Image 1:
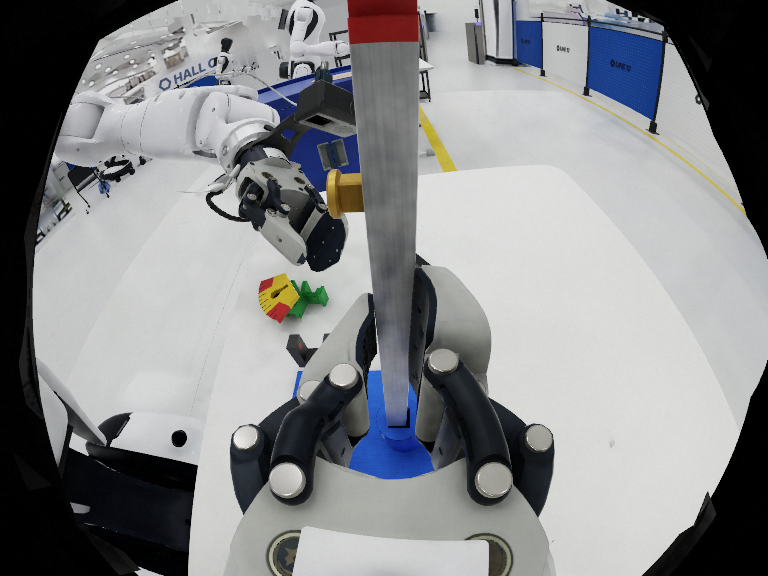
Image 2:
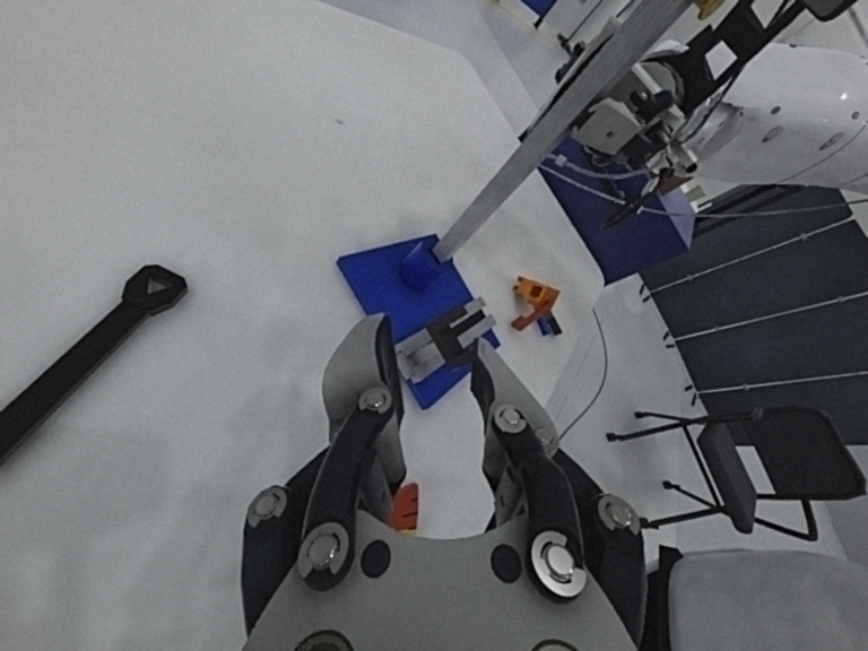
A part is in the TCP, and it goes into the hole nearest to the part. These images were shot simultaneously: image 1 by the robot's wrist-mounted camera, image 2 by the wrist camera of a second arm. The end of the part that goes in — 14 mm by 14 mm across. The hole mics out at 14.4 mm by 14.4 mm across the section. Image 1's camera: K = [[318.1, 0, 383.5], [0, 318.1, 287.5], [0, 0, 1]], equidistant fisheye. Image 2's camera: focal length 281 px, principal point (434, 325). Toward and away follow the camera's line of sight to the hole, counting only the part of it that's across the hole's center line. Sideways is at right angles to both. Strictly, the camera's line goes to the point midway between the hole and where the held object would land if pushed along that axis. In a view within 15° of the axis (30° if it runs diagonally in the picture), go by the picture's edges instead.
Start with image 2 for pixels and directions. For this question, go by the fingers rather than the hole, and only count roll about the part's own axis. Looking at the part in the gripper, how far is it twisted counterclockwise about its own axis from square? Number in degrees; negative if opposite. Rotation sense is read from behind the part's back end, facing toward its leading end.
1
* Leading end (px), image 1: (396, 417)
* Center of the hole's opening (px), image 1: (399, 418)
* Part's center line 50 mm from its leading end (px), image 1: (396, 392)
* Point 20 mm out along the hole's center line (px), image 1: (396, 409)
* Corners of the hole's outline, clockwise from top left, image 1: (389, 409), (409, 408), (409, 427), (389, 427)
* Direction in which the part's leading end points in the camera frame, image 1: [0.04, 0.66, 0.75]
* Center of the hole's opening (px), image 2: (438, 254)
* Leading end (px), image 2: (440, 254)
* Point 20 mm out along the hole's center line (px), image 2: (452, 242)
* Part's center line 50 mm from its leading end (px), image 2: (477, 214)
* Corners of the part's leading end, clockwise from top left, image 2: (431, 250), (440, 247), (449, 259), (440, 262)
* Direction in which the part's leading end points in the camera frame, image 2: [-0.54, 0.44, 0.72]
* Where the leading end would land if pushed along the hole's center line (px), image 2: (439, 256)
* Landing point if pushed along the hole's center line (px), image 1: (396, 418)
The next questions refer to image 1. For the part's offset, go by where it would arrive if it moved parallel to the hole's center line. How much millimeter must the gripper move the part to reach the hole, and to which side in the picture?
1.7 mm to the right
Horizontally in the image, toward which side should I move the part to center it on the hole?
The right.
